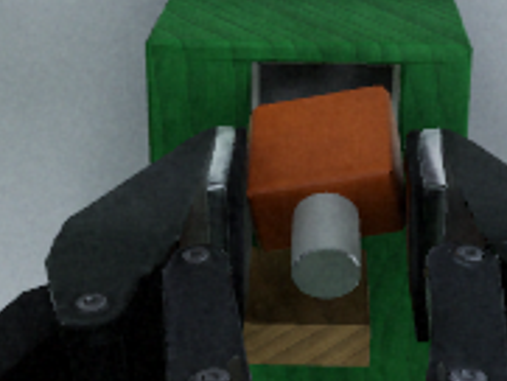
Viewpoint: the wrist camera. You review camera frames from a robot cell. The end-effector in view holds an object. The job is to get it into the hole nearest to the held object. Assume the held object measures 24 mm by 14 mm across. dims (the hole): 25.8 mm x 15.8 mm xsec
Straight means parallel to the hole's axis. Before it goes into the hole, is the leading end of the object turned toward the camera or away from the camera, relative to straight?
toward

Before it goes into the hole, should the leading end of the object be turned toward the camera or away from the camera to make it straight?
away

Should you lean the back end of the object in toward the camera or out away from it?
toward

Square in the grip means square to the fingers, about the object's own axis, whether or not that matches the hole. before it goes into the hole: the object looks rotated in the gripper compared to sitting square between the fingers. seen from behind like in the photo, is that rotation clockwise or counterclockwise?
counterclockwise

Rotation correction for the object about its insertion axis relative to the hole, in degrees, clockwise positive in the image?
+12.4
